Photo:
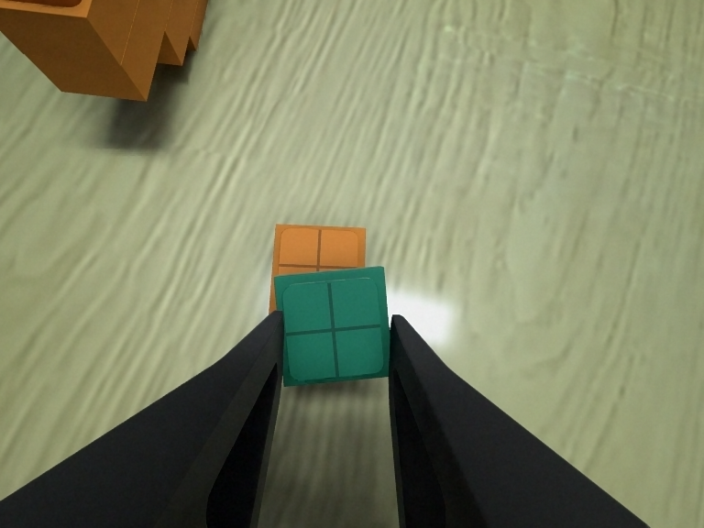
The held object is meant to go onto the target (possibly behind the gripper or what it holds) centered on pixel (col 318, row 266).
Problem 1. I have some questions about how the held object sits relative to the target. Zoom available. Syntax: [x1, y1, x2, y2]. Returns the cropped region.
[190, 120, 540, 470]
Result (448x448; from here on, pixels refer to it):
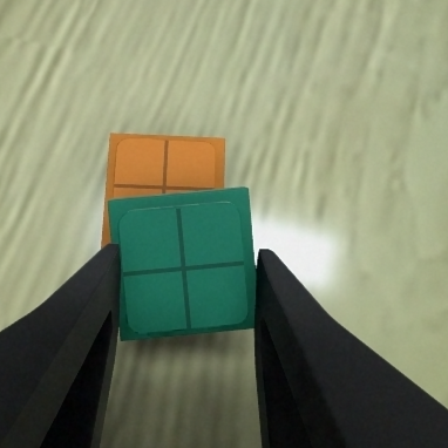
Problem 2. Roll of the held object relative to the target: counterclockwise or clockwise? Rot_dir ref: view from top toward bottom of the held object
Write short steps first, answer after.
Across its bottom, its midline runs from (119, 264) to (250, 251)
Matched to the target, that would run from (119, 255) to (250, 260)
So it's rolled about 7° counterclockwise
Answer: Counterclockwise
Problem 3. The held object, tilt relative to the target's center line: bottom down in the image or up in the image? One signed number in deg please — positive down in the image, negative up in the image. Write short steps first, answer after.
Bottom at (185, 257)
10 mm back along its center line: (184, 265)
If it were straight, that would be at (185, 253)
The difference has a component of 11.8 px down in the image
At about 4.53 px/mm, that's 11.8 / 4.53 = 2.6 mm
Its top leans asin(2.6 / 10) = 15° that way, so its bottom points up in the image
Answer: -15
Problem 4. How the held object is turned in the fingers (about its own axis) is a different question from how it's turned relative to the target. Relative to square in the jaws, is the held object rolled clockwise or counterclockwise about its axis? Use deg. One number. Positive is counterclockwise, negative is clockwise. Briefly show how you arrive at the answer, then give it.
Across its bottom, its midline runs from (119, 264) to (250, 251)
Square in the fingers, that would run from (119, 255) to (250, 260)
So it's rolled about 7° counterclockwise
Answer: 7
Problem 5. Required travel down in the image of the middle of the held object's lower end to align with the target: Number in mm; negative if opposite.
-18.6
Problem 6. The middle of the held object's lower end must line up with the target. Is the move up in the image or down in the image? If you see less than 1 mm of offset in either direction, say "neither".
Up
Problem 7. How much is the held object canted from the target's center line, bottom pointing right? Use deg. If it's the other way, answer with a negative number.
1
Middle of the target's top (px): (164, 187)
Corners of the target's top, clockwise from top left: (115, 136), (217, 140), (214, 241), (107, 237)
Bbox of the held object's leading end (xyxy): [113, 186, 256, 329]
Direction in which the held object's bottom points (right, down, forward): [-0.02, -0.02, 1.00]
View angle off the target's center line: 14°
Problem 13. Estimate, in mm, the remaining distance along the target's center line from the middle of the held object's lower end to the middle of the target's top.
Can't tell exactly when looking along the axis: probably 0 to 13 mm. A look from the side would help.
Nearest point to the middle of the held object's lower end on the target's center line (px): (163, 182)
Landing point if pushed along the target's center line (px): (185, 260)
